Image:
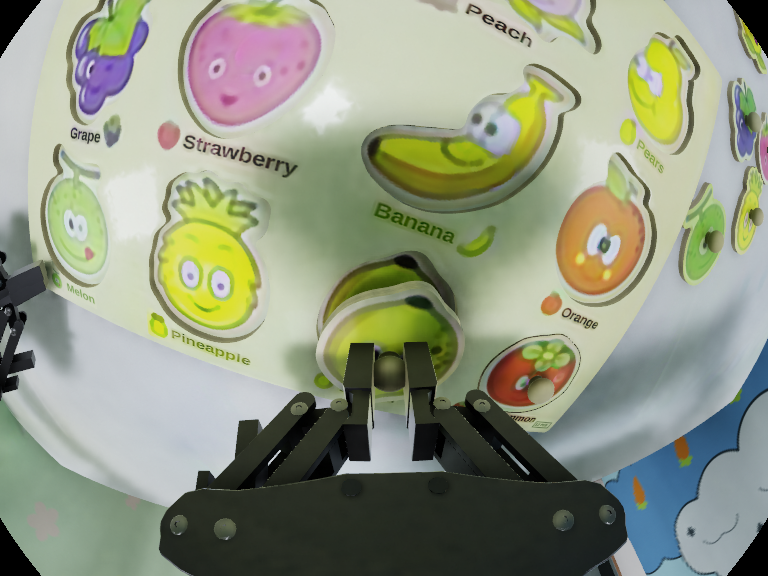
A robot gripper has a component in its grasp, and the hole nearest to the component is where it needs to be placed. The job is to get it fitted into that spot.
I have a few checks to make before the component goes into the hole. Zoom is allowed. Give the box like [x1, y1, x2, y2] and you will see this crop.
[250, 160, 540, 450]
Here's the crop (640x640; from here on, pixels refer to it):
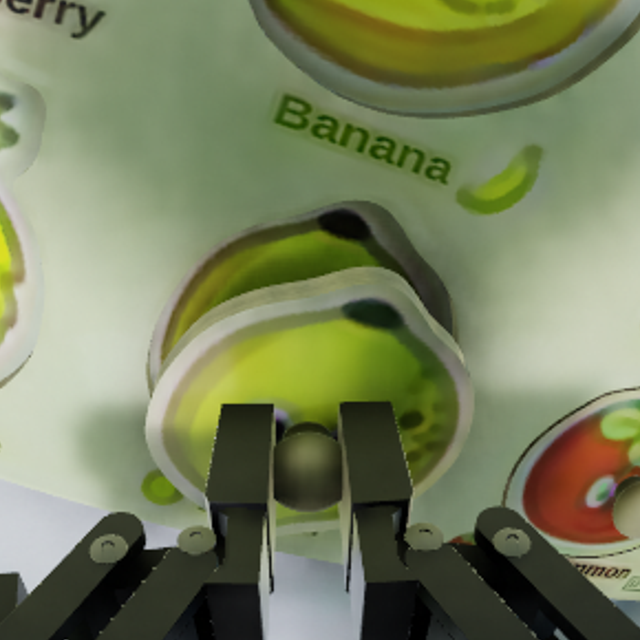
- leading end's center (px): (308, 417)
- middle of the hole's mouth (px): (305, 371)
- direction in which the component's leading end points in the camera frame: [-0.01, -0.58, 0.81]
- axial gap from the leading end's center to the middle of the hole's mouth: 8.1 mm
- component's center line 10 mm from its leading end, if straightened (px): (313, 460)
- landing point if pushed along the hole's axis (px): (305, 387)

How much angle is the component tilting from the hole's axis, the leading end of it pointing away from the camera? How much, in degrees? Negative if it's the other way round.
-9

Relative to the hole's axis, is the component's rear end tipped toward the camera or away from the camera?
away

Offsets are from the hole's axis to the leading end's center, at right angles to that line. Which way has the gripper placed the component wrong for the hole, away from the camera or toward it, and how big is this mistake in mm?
Away from the camera, 3.2 mm.

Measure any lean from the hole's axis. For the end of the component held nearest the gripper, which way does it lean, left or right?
left

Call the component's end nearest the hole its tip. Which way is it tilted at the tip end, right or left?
right
